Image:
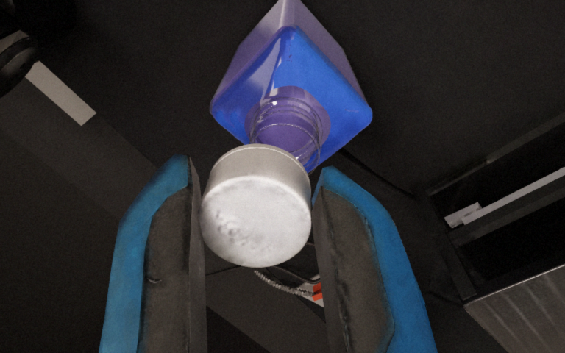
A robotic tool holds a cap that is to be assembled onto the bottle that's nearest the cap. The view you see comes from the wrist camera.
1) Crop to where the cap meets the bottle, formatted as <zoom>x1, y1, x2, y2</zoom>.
<zoom>170, 80, 370, 280</zoom>
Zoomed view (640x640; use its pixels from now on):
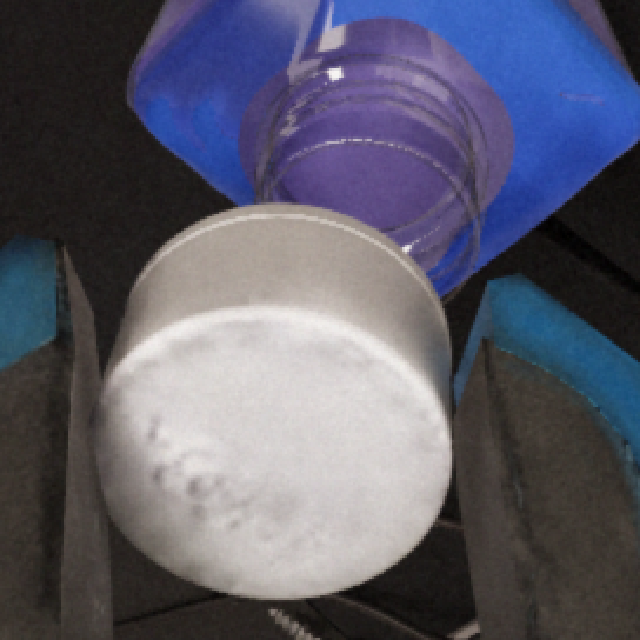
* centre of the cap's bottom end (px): (286, 352)
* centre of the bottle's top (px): (365, 239)
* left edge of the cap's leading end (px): (121, 338)
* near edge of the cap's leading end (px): (295, 202)
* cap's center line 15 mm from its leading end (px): (275, 423)
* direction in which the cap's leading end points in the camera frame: [0.02, -0.49, 0.87]
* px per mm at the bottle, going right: 6.8
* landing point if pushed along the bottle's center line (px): (301, 231)
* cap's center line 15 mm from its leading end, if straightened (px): (275, 433)

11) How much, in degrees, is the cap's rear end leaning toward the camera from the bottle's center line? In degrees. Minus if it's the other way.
5

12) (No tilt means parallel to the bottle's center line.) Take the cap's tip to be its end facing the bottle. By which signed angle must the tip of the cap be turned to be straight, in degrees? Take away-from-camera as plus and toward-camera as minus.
-5°

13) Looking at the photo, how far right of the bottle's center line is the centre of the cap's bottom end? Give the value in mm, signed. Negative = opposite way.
-9

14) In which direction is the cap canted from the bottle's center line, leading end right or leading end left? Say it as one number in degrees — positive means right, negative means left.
0
